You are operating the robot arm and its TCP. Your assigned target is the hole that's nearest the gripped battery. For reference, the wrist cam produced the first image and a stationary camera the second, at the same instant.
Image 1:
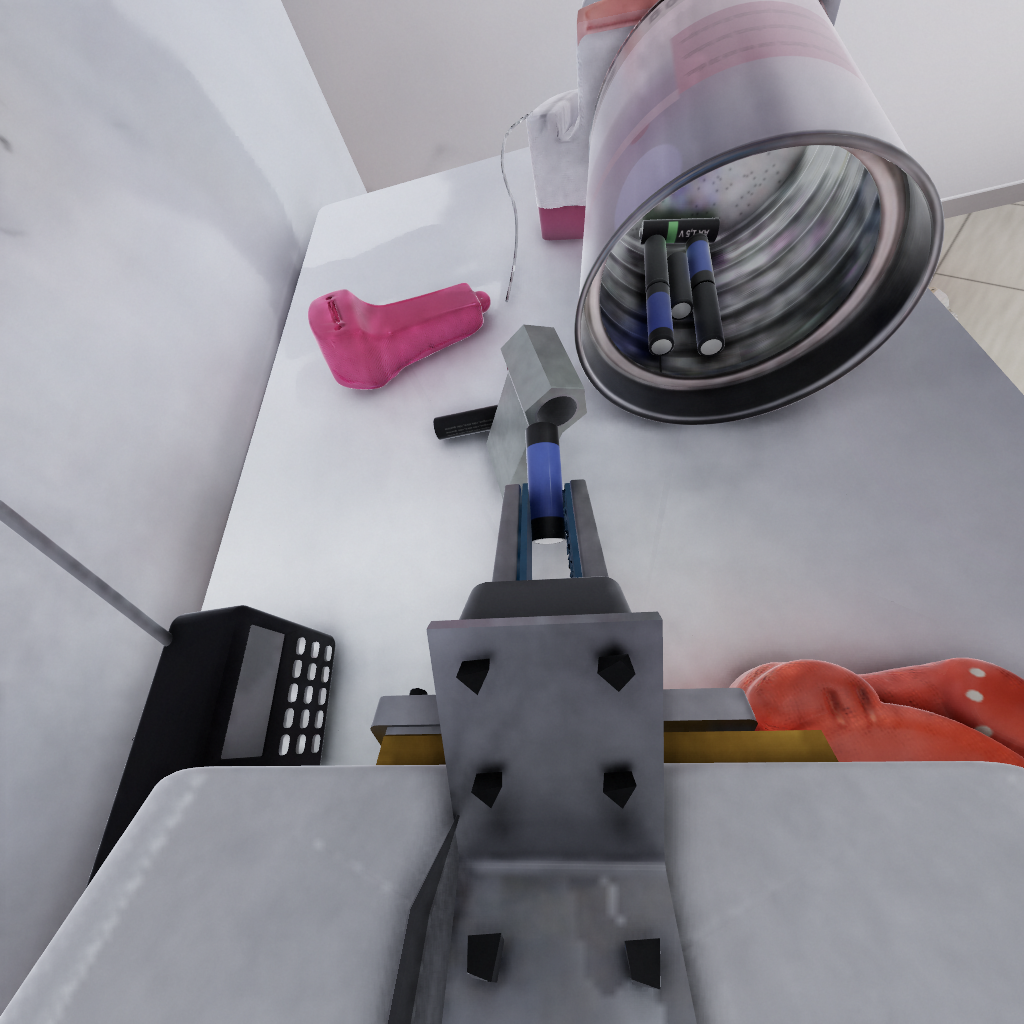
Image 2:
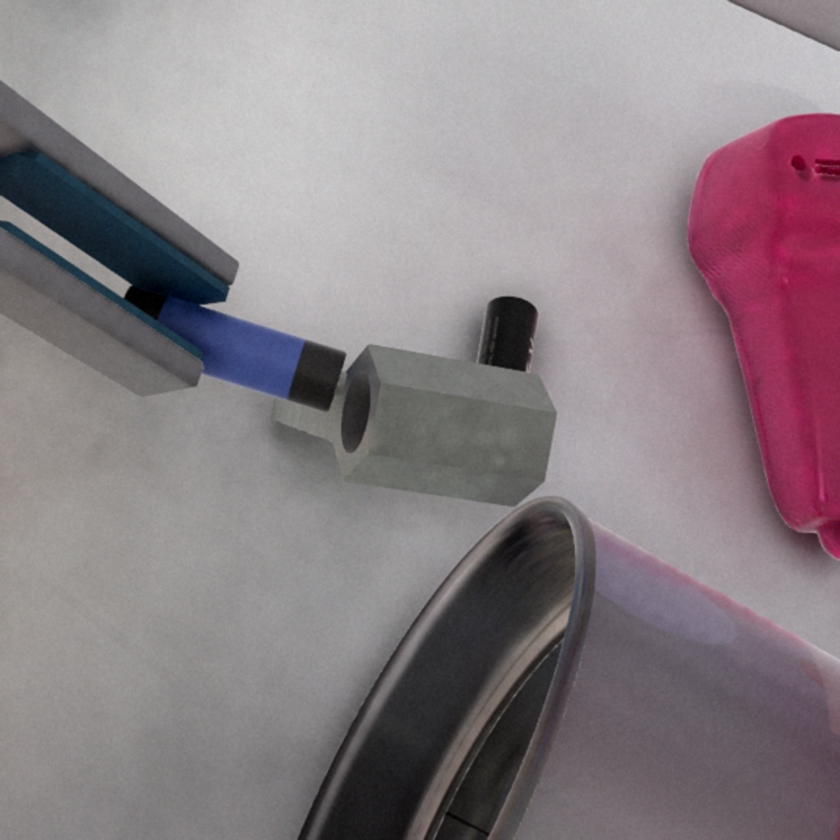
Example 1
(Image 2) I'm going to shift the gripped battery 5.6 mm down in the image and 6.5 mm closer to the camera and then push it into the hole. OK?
No. Swing the gripped battery's rear end 7.7 degrees down in the image and 18.5 degrees closer to the camera, pivoting on its leading end. Then make that move, and slide it straight in.
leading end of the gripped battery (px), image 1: (541, 426)
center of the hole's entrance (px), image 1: (556, 412)
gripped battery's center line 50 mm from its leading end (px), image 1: (548, 540)
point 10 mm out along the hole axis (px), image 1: (564, 429)
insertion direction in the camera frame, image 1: [-0.25, -0.83, 0.50]
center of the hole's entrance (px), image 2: (355, 412)
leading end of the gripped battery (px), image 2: (344, 384)
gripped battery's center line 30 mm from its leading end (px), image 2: (212, 343)
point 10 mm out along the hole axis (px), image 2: (311, 405)
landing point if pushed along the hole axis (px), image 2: (350, 385)
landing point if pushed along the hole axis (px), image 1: (540, 423)
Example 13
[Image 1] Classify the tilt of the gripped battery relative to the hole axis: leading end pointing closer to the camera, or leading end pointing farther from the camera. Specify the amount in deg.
closer, 11.2 degrees
